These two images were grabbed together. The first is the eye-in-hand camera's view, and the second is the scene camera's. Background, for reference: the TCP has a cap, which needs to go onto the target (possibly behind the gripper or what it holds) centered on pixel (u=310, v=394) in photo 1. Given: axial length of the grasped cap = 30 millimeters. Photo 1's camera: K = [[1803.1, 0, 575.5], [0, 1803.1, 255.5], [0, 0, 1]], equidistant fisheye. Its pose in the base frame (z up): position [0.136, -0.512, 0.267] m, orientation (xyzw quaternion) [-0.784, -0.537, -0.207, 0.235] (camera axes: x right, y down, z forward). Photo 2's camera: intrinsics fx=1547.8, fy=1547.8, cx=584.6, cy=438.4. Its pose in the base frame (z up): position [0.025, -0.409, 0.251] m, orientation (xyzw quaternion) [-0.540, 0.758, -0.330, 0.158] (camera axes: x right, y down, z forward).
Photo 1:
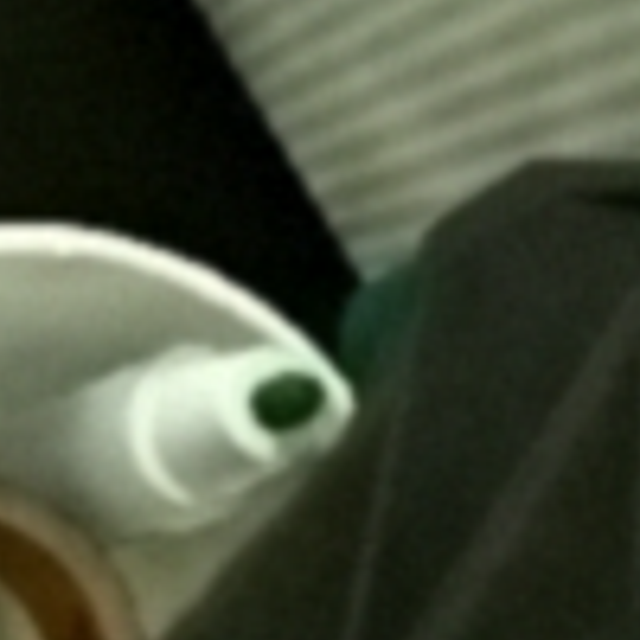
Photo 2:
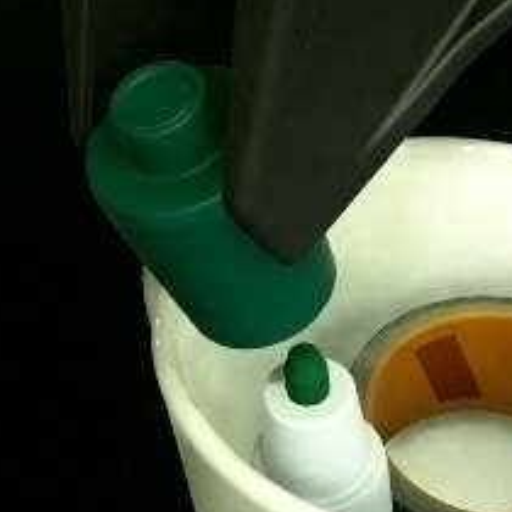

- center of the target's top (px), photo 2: (304, 350)
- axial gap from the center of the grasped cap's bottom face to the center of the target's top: 11 mm
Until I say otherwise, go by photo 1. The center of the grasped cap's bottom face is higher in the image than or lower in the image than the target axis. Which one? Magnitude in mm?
0 mm
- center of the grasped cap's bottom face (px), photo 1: (409, 371)
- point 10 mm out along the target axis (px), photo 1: (363, 384)
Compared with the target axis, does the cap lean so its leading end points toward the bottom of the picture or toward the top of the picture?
down
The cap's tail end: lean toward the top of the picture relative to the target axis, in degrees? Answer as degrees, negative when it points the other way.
10
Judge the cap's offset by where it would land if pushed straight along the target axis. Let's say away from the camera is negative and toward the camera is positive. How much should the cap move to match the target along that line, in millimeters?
+4 mm
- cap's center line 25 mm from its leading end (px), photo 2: (175, 137)
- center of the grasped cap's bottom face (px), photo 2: (262, 286)
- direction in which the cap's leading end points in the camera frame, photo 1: [-0.75, 0.34, 0.57]
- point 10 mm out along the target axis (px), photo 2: (302, 286)
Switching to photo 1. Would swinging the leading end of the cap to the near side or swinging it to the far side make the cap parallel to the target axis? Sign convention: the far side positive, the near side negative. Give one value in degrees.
18
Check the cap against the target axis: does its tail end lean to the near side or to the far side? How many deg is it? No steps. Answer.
far side, 18°
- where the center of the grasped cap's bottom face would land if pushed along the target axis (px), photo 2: (266, 354)
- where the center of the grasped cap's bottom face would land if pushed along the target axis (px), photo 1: (351, 381)
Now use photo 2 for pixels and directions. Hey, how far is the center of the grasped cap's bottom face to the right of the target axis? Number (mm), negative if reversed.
-4
